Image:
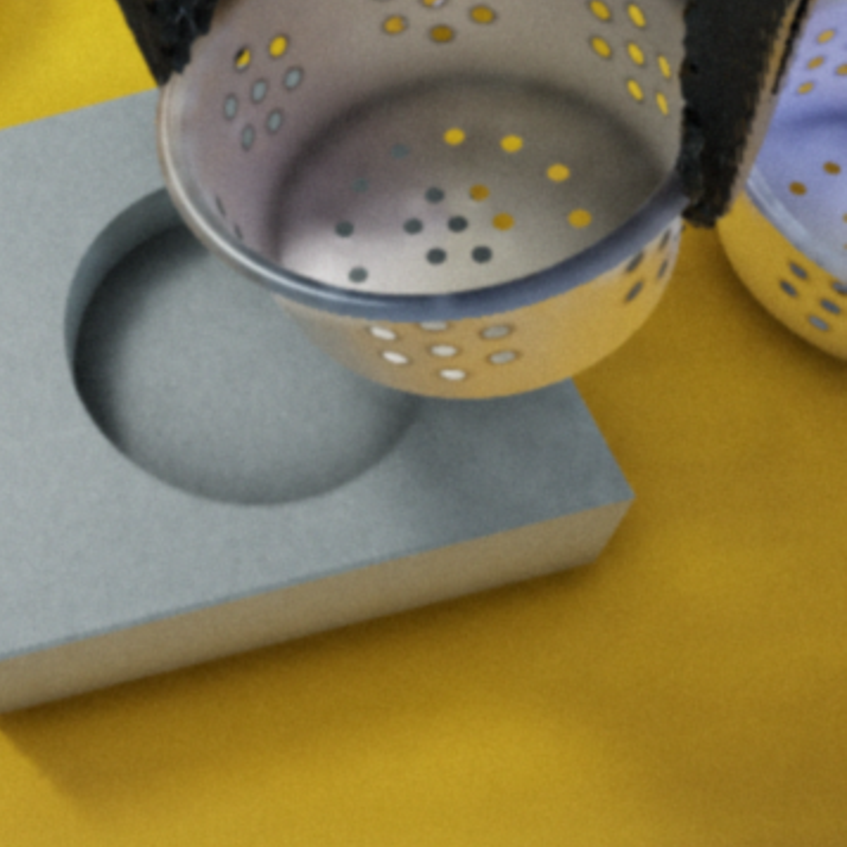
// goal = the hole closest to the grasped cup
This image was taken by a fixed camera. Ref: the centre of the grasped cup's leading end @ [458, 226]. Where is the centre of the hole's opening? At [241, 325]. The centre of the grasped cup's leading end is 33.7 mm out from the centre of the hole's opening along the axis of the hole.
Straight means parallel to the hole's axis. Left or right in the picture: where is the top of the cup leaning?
Left
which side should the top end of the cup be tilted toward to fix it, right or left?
right
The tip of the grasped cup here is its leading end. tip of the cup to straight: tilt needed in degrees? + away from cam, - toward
+3.3°
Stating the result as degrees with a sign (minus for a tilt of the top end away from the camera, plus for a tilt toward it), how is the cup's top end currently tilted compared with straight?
-3.3°
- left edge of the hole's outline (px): [67, 295]
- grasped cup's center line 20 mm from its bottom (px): [435, 147]
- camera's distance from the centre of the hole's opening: 24.6 cm
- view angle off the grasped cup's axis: 34.8 degrees
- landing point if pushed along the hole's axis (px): [435, 322]
